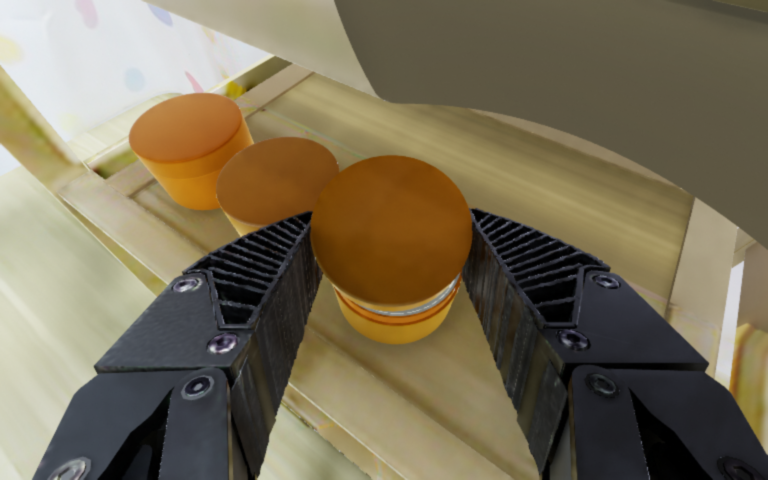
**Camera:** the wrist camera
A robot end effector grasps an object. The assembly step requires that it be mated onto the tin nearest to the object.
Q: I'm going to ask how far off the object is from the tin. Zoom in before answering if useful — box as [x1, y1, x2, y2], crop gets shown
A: [250, 140, 510, 400]
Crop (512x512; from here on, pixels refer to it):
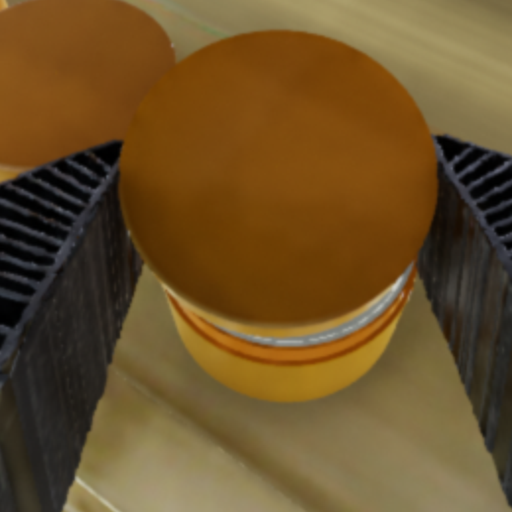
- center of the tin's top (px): (287, 222)
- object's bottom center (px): (277, 189)
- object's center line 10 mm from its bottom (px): (277, 168)
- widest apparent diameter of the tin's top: 263 px
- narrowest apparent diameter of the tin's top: 224 px
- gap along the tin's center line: 11 mm
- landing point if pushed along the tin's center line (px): (276, 222)
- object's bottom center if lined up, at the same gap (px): (289, 189)
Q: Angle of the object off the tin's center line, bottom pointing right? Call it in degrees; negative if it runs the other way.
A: 0
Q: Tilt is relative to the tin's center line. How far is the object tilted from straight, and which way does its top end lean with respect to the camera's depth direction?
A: 15 degrees, top end toward the camera
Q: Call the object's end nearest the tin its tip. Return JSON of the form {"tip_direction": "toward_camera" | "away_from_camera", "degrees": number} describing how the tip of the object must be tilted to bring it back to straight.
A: {"tip_direction": "toward_camera", "degrees": 15}
